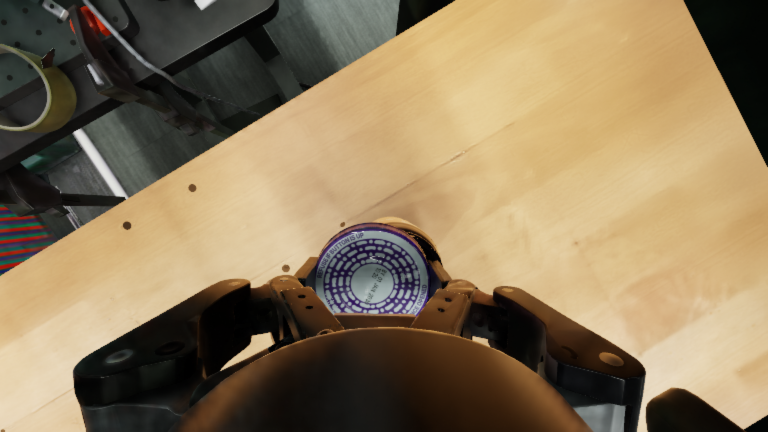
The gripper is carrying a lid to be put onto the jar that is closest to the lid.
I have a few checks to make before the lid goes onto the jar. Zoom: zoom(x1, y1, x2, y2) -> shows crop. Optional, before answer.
zoom(250, 180, 500, 430)
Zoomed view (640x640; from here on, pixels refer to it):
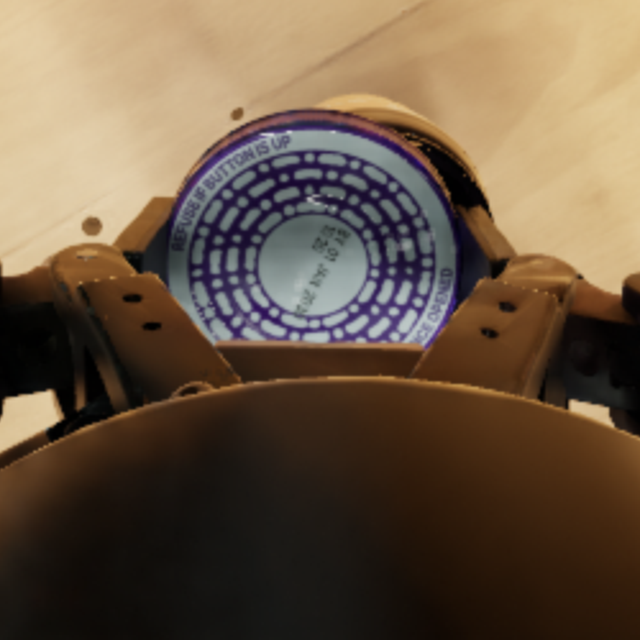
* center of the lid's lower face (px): (313, 249)
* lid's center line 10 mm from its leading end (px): (313, 269)
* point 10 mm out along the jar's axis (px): (383, 271)
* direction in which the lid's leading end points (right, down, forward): [-0.04, -0.21, 0.98]
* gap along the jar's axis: 11.3 mm
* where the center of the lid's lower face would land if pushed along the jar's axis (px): (314, 237)
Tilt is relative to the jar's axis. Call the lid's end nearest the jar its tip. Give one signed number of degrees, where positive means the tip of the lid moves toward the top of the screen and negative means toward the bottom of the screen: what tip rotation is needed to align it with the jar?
-9.7
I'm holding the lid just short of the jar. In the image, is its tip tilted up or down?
Up
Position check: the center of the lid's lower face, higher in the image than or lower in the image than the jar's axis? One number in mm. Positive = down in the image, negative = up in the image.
-5.6
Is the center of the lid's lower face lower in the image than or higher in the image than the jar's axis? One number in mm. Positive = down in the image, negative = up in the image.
-5.6
